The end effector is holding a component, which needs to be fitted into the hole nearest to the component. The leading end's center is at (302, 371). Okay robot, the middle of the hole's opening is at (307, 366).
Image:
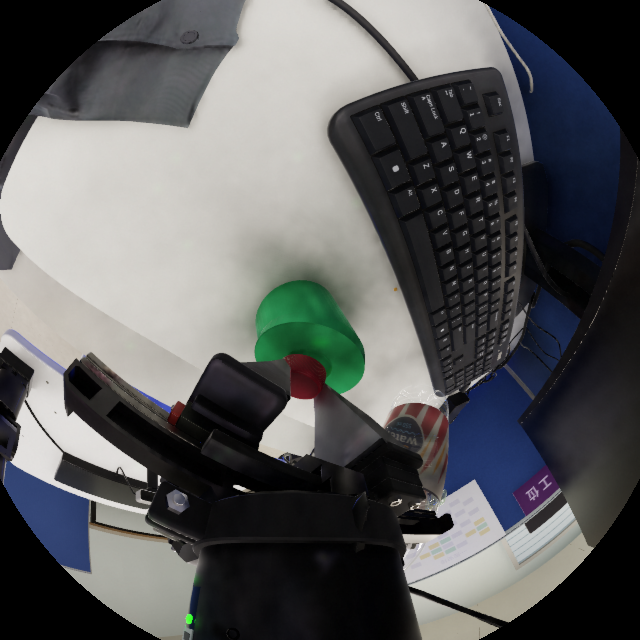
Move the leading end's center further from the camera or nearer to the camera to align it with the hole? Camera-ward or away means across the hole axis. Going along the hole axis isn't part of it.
Further
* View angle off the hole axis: 51°
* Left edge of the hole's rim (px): (284, 360)
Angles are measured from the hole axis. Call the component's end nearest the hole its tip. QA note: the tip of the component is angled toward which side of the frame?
Right
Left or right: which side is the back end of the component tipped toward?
Left
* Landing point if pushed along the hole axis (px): (306, 356)
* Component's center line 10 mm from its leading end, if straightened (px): (299, 383)
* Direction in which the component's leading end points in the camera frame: [0.19, -0.59, 0.78]
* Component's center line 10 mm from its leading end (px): (298, 383)
